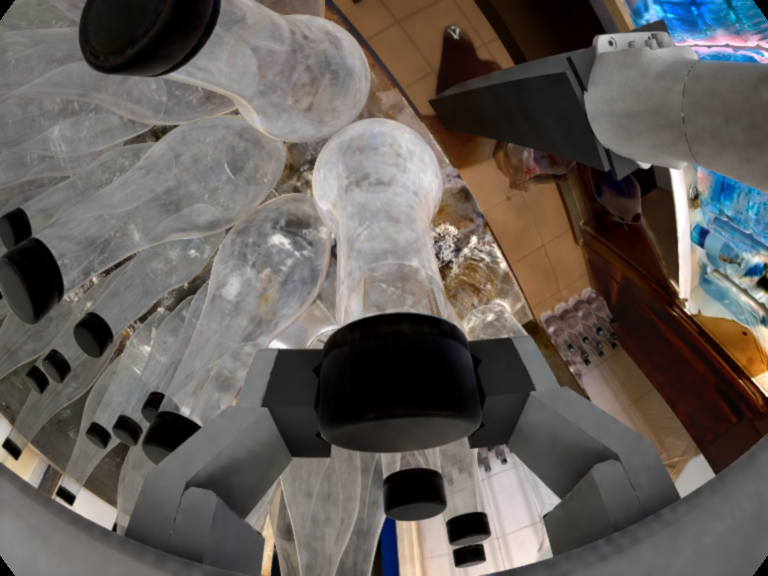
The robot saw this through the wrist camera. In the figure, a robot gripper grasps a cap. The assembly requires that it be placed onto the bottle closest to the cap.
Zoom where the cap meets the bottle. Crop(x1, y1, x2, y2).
crop(270, 190, 540, 460)
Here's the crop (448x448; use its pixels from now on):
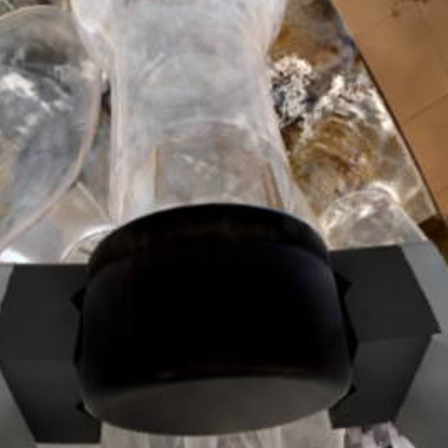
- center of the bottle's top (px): (208, 258)
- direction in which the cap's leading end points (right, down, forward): [-0.04, -0.76, 0.65]
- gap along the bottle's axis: 6.6 mm
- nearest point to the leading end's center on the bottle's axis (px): (211, 290)
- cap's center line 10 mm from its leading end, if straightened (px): (214, 333)
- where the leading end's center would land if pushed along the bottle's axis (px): (204, 241)
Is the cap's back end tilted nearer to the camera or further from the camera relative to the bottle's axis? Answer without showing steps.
further
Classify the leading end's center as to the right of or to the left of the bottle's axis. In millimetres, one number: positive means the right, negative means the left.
-0.2
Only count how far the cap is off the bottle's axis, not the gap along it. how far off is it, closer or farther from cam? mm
closer, 3.0 mm
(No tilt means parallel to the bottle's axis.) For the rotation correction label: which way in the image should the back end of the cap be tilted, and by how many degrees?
Right, 2°
